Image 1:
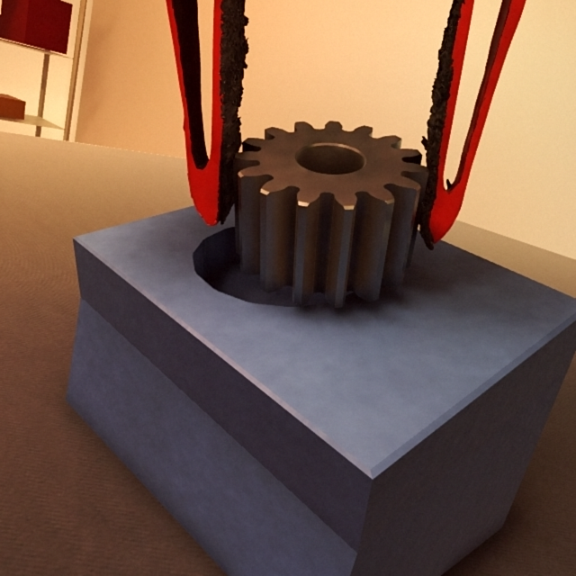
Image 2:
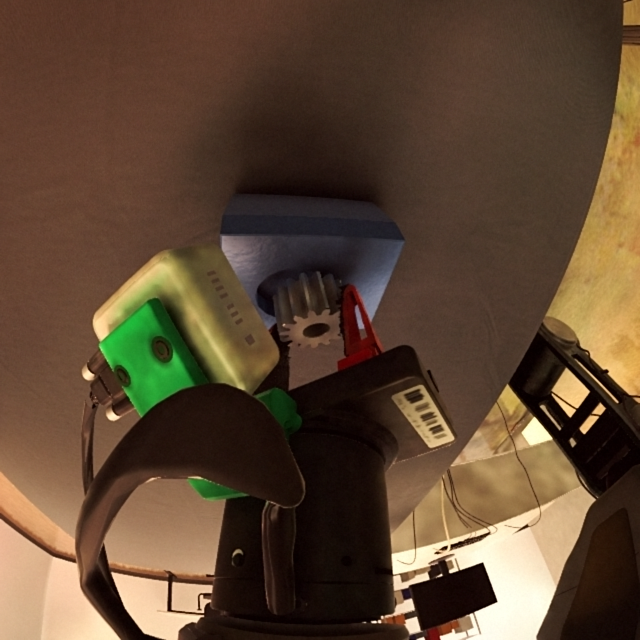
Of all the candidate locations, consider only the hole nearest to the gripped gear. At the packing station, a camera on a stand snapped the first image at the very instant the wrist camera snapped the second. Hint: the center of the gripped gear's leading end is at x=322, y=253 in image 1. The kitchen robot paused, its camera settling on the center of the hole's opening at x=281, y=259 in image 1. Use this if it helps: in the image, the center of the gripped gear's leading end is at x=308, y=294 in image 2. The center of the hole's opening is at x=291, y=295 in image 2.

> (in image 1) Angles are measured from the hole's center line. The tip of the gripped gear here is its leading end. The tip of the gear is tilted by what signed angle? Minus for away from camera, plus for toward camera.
-7°
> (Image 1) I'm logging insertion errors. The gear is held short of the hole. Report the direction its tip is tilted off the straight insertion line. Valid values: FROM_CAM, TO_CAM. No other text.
FROM_CAM
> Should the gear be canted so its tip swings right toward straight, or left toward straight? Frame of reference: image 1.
Left
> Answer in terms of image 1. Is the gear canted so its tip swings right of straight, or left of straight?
Right
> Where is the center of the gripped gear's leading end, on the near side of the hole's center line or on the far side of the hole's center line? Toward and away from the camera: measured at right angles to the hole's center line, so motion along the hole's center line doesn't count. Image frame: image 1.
Near side
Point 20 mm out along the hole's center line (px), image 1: x=286, y=183
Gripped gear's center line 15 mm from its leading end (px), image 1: x=327, y=199
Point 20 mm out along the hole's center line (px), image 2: x=295, y=321
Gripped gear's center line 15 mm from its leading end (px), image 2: x=312, y=315
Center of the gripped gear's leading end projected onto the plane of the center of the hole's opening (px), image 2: x=307, y=289
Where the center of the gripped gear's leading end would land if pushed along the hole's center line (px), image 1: x=321, y=267
